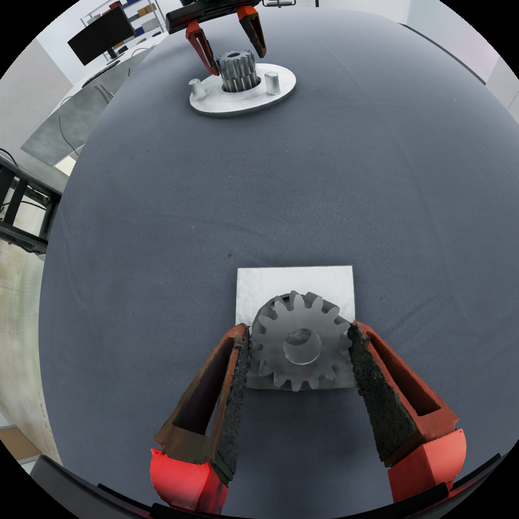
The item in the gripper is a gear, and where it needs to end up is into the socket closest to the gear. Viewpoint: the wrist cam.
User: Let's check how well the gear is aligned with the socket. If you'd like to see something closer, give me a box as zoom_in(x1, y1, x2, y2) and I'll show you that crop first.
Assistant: zoom_in(200, 240, 370, 410)
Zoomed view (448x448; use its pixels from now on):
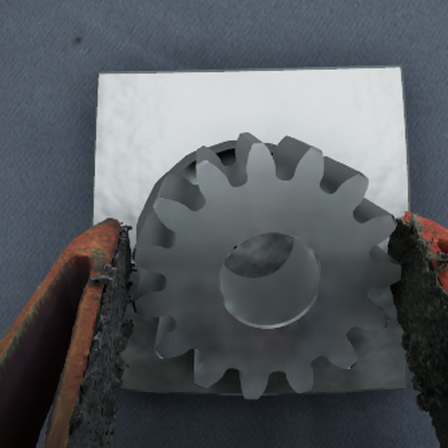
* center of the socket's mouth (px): [240, 245]
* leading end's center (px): [254, 240]
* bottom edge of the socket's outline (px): [241, 349]
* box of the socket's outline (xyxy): [136, 141, 346, 348]
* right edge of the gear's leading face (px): [361, 233]
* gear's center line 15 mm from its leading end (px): [263, 262]
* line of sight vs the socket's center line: 2.9°
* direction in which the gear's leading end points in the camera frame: [0.07, 0.08, 0.99]

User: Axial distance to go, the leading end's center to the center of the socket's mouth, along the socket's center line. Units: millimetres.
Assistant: Unclear when looking along the axis: about 0 to 9 mm. A side view would settle it.
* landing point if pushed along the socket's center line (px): [254, 239]
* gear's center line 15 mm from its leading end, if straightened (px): [256, 244]

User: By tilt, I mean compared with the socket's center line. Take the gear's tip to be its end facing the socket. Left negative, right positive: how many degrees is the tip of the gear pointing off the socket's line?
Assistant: -4.3°

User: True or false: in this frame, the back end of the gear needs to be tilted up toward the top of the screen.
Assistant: True

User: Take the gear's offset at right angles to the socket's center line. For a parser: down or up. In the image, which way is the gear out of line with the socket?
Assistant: up

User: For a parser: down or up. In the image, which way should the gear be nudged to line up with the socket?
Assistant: down
